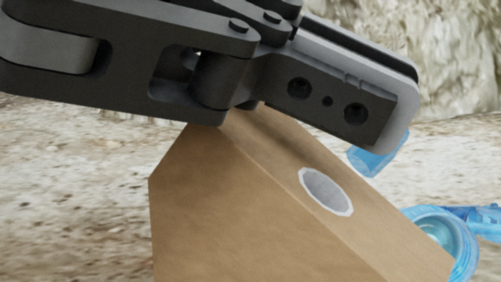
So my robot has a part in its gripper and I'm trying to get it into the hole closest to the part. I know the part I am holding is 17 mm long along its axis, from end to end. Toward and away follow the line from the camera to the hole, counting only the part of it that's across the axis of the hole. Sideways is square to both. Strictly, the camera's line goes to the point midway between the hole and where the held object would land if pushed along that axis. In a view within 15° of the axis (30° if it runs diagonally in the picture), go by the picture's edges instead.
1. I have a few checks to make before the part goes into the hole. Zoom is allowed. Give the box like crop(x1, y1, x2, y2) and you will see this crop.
crop(280, 110, 390, 220)
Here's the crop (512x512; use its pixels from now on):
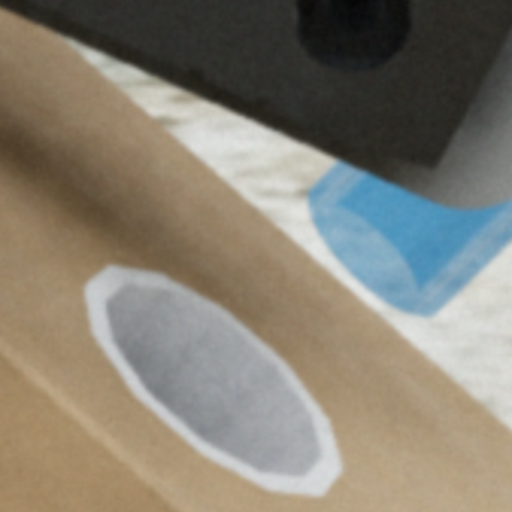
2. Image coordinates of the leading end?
(370, 253)
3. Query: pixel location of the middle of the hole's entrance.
(213, 378)
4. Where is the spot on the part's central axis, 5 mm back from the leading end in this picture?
(424, 199)
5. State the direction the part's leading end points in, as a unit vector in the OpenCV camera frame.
[-0.61, 0.67, 0.41]
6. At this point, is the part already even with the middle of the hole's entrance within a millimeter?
no
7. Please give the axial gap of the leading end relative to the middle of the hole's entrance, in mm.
14
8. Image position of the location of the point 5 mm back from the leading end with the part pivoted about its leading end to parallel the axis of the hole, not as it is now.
(420, 195)
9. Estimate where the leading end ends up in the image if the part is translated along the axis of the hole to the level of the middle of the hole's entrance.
(237, 407)
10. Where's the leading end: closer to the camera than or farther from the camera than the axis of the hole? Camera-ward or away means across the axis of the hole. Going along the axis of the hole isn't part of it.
closer
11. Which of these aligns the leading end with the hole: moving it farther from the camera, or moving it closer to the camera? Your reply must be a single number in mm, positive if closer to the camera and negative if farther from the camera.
-1
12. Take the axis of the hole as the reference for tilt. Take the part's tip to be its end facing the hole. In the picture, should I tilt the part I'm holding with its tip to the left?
No
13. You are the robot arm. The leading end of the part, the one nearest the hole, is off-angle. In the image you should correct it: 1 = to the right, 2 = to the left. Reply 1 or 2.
1
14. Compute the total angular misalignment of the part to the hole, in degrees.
4.3
